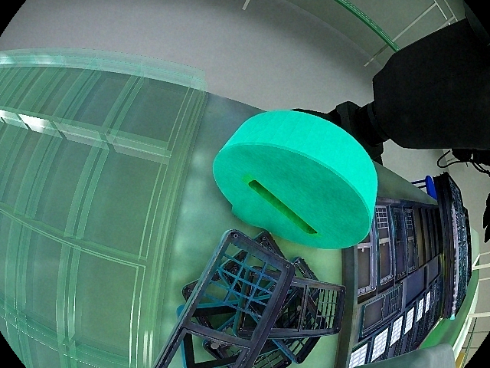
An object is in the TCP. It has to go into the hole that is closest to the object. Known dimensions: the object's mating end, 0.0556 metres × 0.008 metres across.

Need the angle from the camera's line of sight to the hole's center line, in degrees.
64.2°
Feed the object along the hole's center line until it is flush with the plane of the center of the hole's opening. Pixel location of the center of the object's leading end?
(283, 213)
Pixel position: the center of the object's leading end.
(265, 248)
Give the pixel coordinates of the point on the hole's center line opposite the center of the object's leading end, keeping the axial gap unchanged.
(266, 246)
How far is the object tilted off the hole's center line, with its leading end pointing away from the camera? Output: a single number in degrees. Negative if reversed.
0.8
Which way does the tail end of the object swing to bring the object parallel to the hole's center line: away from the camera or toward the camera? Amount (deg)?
Away, 0.8°
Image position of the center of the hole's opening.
(284, 210)
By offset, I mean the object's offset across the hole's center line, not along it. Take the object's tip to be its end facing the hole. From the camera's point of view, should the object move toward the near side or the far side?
Toward the near side.
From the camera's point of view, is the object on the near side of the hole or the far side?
The far side.
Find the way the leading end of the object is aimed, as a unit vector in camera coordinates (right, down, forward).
[0.41, -0.77, 0.48]
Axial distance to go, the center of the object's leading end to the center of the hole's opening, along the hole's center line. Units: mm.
26.4 mm
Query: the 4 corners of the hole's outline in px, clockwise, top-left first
(246, 183), (254, 179), (318, 233), (307, 233)
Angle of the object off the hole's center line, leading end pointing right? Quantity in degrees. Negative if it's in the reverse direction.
-4.5
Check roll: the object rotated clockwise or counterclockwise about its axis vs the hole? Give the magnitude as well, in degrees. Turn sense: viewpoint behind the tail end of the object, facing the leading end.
Clockwise, 0.9°
